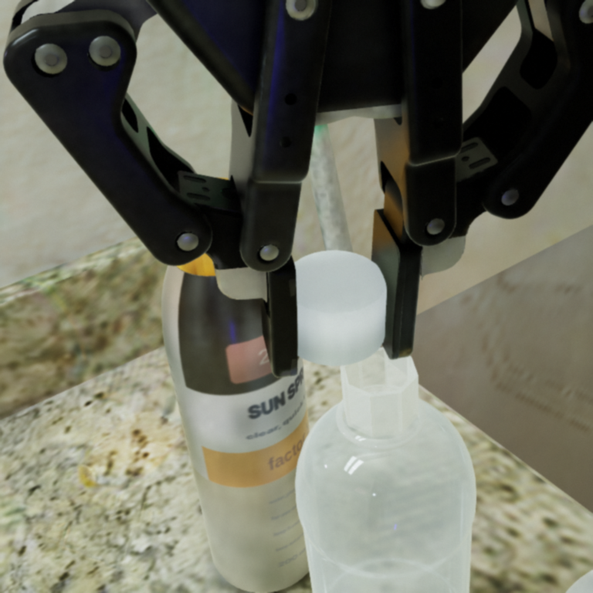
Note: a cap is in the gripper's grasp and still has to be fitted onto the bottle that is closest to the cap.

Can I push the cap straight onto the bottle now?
No. Tilt the cap's back end 5° left and 4° farther from the camera, pivoting on its bottom. Move the cap 12.0 mm right and 4.0 mm farther from the camera. Then slide it straight on.
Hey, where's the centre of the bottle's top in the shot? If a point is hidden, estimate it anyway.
[378, 370]
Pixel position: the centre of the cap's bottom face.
[333, 331]
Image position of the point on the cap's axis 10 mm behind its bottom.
[334, 303]
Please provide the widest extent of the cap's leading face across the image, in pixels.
102
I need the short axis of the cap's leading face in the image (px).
67
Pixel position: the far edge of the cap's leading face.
[332, 299]
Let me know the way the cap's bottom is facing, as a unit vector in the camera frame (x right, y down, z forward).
[0.02, 0.79, 0.62]
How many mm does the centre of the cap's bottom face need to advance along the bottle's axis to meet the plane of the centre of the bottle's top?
18.9 mm
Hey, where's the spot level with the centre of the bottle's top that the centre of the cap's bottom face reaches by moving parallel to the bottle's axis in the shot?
[338, 382]
